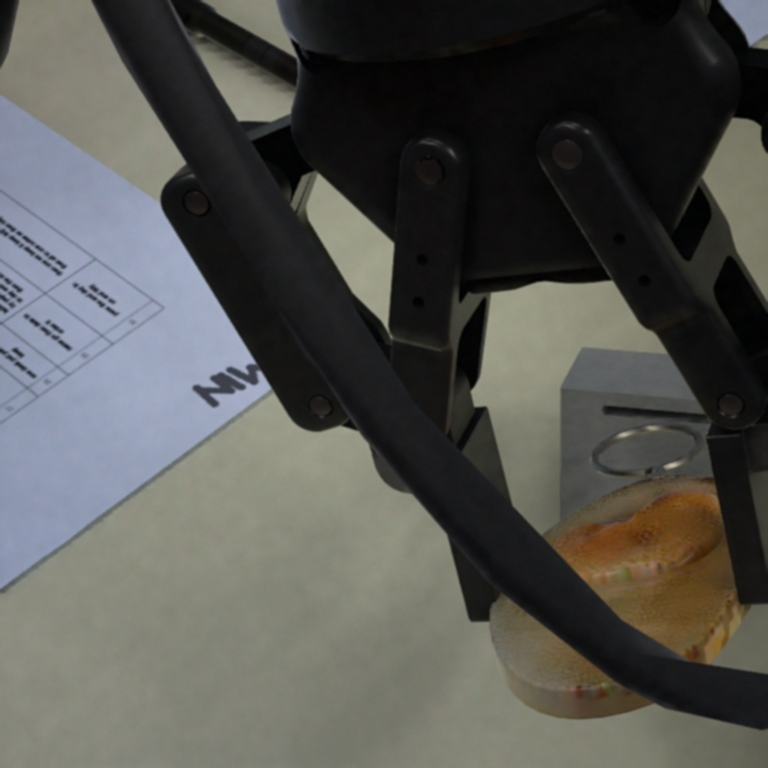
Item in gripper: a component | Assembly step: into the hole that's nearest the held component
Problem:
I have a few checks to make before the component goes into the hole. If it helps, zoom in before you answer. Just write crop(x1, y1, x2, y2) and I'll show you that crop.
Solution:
crop(500, 380, 760, 640)
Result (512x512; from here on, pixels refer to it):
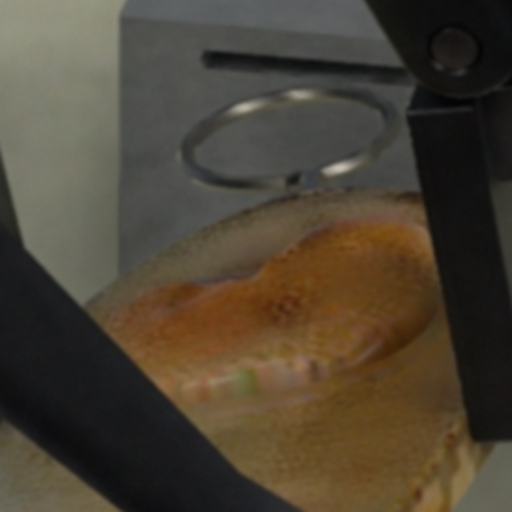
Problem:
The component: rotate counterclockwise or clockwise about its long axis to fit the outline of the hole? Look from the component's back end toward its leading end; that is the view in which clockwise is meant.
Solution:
clockwise
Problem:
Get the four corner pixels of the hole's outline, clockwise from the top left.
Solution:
[199, 49], [421, 68], [420, 87], [199, 68]
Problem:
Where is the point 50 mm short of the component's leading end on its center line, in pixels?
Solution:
[231, 286]
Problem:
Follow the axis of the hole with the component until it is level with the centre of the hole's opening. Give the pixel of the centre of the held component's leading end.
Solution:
[326, 47]
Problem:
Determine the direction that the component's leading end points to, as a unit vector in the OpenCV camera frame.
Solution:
[0.26, -0.40, 0.88]
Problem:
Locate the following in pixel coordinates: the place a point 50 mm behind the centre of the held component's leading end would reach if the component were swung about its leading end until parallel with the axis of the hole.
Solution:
[227, 276]
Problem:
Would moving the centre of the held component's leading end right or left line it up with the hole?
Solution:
left
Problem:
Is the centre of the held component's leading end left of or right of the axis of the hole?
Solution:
right
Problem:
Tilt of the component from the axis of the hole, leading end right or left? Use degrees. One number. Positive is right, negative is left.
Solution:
-1
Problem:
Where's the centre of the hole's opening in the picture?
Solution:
[309, 68]
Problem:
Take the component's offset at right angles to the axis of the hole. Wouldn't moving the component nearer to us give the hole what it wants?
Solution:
No
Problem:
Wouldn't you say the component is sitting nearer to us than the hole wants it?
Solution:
Yes
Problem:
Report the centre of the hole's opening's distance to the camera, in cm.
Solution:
56.4 cm
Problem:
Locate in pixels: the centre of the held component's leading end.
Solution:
[307, 91]
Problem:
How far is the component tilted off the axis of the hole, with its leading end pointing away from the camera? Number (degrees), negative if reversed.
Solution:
-1
